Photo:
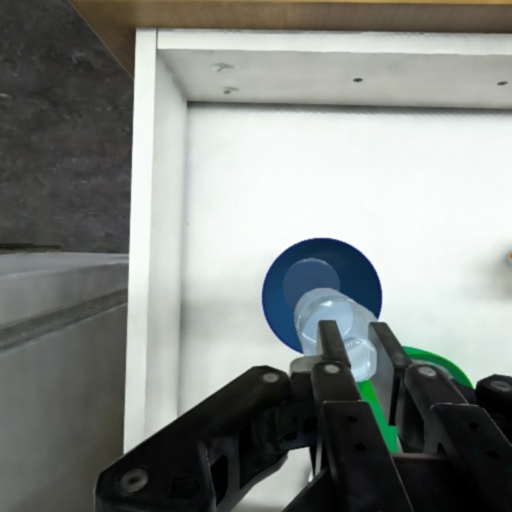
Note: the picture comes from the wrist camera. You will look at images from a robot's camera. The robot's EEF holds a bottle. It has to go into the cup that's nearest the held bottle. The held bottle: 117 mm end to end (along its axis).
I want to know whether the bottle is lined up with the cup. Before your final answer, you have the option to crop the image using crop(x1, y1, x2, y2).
crop(220, 170, 470, 420)
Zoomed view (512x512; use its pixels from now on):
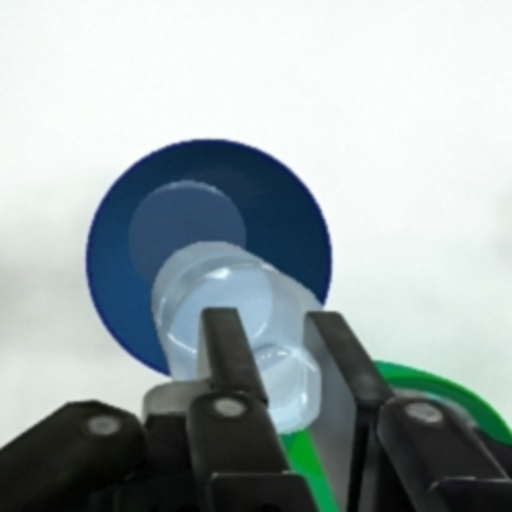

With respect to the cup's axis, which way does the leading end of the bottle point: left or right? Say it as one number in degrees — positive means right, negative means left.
1

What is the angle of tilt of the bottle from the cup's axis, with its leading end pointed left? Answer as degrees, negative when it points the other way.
-1

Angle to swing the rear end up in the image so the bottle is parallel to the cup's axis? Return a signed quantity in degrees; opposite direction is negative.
-1

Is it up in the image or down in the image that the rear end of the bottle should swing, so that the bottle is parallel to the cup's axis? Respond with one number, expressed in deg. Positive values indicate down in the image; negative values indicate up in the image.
1

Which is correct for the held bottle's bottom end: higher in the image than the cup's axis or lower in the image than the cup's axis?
lower

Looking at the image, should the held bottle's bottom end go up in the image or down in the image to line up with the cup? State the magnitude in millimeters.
up, 11.9 mm
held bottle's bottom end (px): [211, 300]
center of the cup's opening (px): [208, 261]
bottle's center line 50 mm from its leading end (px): [232, 328]
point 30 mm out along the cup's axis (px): [220, 273]

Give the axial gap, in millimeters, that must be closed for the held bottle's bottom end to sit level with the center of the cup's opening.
Hard to tell from nearly end-on: about 0 to 8 mm. A look from the side would help.
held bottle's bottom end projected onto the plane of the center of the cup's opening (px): [210, 299]
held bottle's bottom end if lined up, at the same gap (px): [209, 262]
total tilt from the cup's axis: 1°
